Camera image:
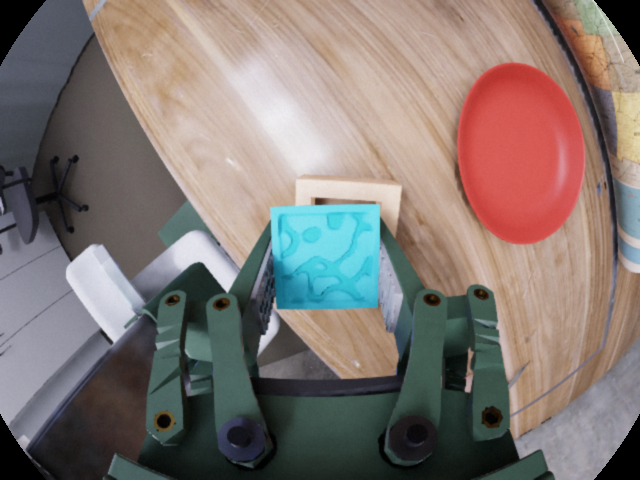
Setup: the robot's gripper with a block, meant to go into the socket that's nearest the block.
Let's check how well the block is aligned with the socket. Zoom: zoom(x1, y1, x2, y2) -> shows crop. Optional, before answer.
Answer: zoom(250, 160, 440, 350)
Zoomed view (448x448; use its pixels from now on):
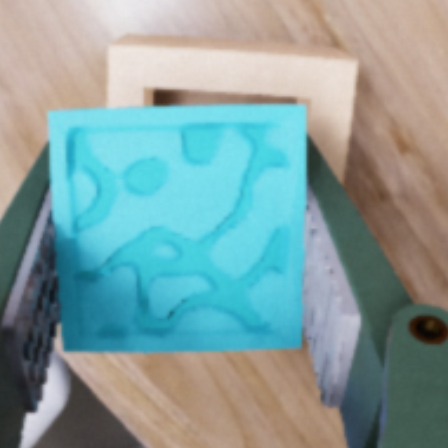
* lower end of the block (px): x=179, y=195
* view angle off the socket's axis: 18°
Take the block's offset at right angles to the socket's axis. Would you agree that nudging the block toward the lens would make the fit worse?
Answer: Yes
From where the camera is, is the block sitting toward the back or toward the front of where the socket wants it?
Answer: front
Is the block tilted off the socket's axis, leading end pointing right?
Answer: no
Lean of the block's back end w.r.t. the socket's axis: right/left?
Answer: right
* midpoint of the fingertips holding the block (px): x=179, y=176
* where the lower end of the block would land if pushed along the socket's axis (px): x=185, y=164
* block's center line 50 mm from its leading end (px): x=179, y=235
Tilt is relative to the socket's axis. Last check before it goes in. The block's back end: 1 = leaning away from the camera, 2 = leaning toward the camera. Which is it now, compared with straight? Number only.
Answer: 2
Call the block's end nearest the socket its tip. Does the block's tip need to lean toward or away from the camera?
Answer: It needs to lean toward the camera.
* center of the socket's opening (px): x=222, y=172
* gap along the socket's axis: 2.80 cm
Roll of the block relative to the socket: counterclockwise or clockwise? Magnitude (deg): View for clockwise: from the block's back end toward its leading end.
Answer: counterclockwise, 4°
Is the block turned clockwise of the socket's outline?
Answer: No.
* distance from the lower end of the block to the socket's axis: 1.23 cm
